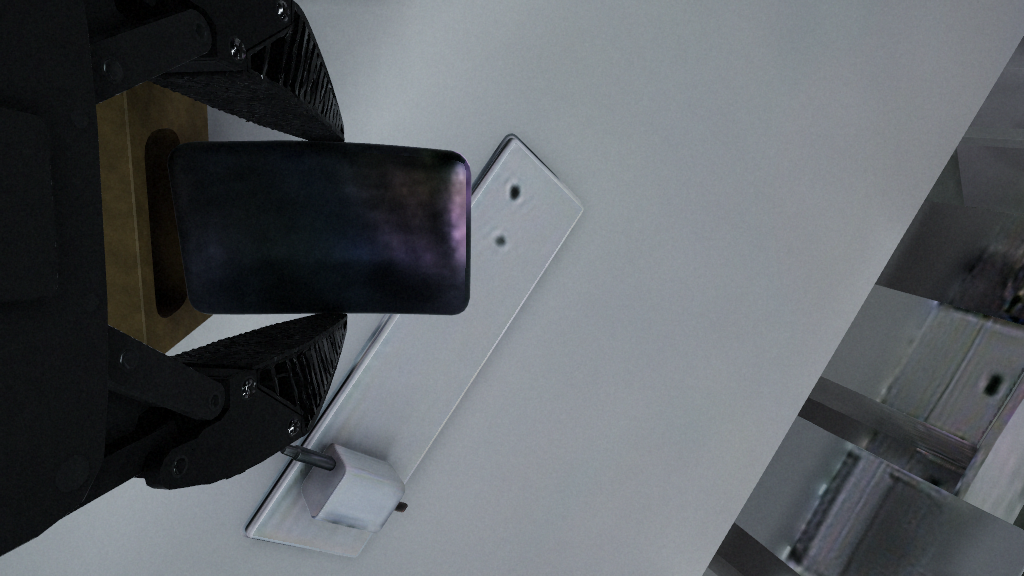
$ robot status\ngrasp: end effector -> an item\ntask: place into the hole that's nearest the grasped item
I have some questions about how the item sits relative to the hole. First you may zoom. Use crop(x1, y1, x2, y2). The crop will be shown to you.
crop(80, 0, 630, 550)
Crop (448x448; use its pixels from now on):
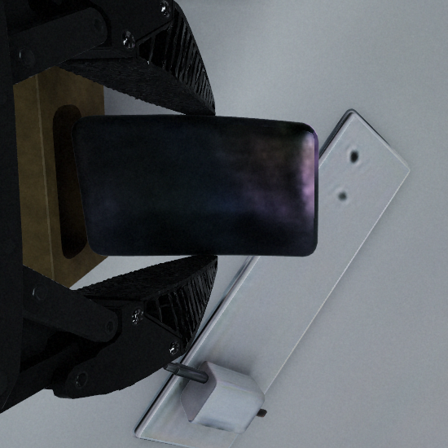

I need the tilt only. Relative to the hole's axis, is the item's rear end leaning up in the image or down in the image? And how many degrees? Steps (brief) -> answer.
Leading end at (83, 185)
50 mm back along its center line: (198, 187)
If it were straight, that would be at (199, 195)
The difference has a component of 7.2 px up in the image
At about 2.2 px/mm, that's 7.2 / 2.2 = 3.3 mm
Its rear end leans asin(3.3 / 50) = 4° that way, so its leading end points down in the image
Final answer: 4° up

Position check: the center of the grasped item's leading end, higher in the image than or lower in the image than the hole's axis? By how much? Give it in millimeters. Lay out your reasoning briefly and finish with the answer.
Leading end at (83, 185), hole at (72, 183)
Gap along the axis ≈ 4.5 mm
Pushed straight in, it lands at (72, 184)
Its miss has a component of 0.7 px down in the image
Scale that way ≈ 2.26 px/mm
Offset = 0.7 / 2.26 = 0.3 mm
Final answer: 0.3 mm lower

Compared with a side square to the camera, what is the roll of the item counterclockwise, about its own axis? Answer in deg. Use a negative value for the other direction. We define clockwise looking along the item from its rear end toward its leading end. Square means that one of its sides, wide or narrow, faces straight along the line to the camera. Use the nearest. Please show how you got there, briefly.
Across its leading end, its midline runs from (74, 122) to (91, 242)
Square to the camera, that would run from (80, 123) to (85, 245)
So it's rolled about 10° counterclockwise
Final answer: 10

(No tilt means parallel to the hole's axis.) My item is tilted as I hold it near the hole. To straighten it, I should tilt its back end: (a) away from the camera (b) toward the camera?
a

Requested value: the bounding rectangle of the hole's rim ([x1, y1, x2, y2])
[52, 104, 88, 258]

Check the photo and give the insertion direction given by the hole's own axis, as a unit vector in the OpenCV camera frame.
[-0.99, -0.08, -0.14]

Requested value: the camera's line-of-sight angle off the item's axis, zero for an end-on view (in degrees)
62

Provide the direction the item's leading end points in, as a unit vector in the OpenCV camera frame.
[-1.00, -0.02, -0.07]

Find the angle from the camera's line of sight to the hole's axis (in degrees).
65

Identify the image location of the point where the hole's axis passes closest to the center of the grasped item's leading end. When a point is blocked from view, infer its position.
(83, 184)
